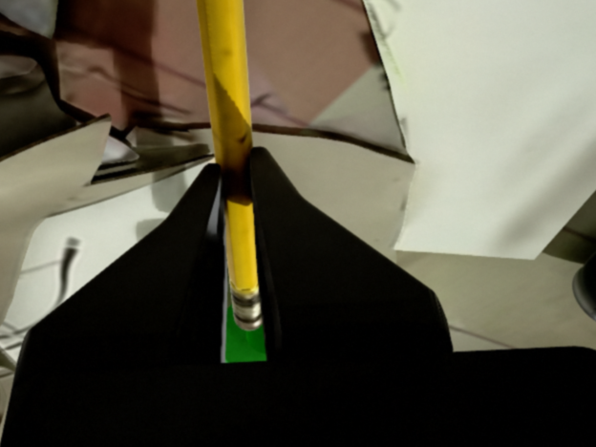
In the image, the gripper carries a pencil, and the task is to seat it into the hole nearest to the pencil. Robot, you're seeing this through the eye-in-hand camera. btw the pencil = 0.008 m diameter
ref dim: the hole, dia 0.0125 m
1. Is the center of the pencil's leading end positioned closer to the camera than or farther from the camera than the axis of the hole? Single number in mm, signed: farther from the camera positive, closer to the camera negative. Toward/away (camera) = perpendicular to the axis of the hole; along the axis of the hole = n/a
-0.5

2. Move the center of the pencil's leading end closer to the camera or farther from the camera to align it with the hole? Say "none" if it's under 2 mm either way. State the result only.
none

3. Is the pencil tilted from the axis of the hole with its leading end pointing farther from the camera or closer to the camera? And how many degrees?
Closer, 1 degree

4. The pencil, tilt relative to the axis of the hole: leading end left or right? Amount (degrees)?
0 degrees

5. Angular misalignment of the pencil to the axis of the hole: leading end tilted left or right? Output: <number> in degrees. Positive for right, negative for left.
0

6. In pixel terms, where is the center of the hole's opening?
[269, 332]

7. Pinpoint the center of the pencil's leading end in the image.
[249, 318]

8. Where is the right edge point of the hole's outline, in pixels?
[293, 330]

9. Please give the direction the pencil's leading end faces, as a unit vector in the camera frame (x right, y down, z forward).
[0.06, 0.65, 0.76]

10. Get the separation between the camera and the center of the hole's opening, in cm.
23.1 cm

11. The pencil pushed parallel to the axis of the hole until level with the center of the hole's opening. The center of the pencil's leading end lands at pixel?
[251, 336]
